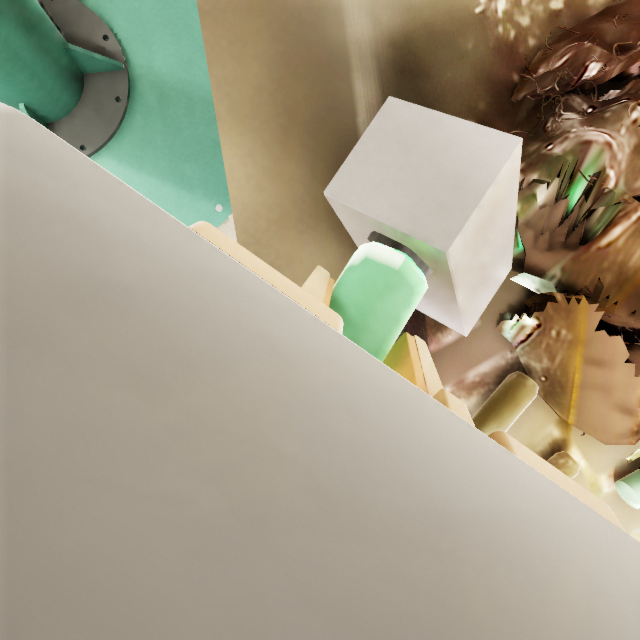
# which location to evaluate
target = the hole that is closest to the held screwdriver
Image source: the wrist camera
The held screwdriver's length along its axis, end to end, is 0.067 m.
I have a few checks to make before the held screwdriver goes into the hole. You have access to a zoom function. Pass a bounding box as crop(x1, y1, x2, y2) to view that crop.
crop(260, 160, 480, 380)
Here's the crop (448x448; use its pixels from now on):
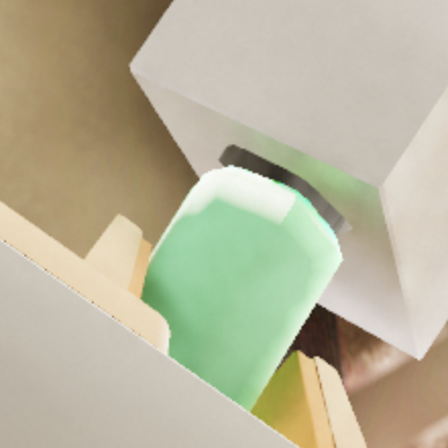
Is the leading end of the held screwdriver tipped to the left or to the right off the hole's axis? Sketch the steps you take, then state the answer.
Leading end at (274, 207)
20 mm back along its center line: (203, 321)
If it were straight, that would be at (197, 323)
The difference has a component of 4.3 px to the right
At about 7.15 px/mm, that's 4.3 / 7.15 = 0.6 mm
Its back end leans asin(0.6 / 20) = 2° that way, so its leading end points to the left
=> Left
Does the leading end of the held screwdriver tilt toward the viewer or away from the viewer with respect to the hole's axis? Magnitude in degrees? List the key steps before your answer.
If it were straight, the held screwdriver would be seen about 76° from end-on
It's seen about 66° from end-on
Its back end leans 76 - 66 = 10° toward the viewer, so its leading end points away from the viewer
=> 10 degrees away
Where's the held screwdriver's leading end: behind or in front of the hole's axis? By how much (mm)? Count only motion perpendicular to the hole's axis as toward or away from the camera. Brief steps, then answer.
Leading end at (274, 207), hole at (282, 192)
Gap along the axis ≈ 6.2 mm
Pushed straight in, it lands at (298, 171)
Its miss has a component of 26.1 px toward the viewer
Scale that way ≈ 1.82 px/mm
Offset = 26.1 / 1.82 = 14.3 mm
=> 14.3 mm in front
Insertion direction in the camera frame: [0.56, -0.83, 0.04]
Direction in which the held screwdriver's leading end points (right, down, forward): [0.53, -0.82, 0.23]
